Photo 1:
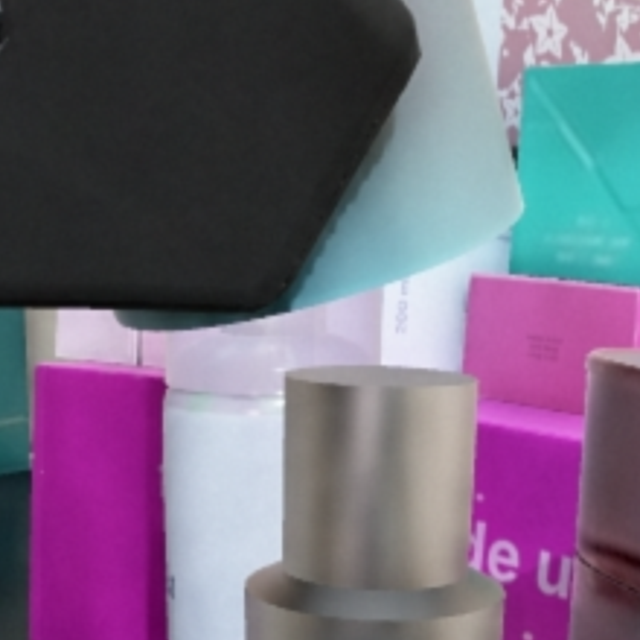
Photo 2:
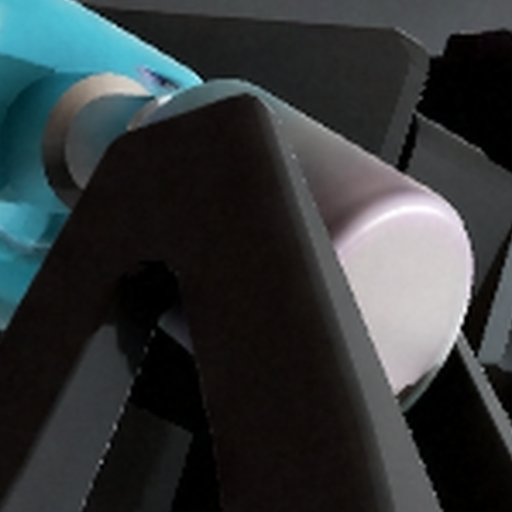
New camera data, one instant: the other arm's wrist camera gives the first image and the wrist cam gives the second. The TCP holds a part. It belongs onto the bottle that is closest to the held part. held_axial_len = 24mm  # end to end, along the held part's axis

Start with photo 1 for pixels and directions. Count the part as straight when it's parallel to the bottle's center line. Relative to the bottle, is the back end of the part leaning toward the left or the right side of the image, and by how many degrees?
Toward the left side, 16 degrees
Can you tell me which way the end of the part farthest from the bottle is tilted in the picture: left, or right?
Left
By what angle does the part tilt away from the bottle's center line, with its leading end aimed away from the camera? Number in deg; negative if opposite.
13
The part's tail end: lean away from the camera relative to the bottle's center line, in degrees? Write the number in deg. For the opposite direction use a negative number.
-13
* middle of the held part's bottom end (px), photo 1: (315, 249)
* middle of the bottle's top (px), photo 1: (380, 374)
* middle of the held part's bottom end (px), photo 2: (198, 193)
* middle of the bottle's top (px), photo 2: (168, 150)
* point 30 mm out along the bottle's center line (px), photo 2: (380, 170)
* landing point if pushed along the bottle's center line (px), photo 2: (158, 187)
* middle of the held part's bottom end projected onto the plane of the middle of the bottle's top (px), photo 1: (314, 374)
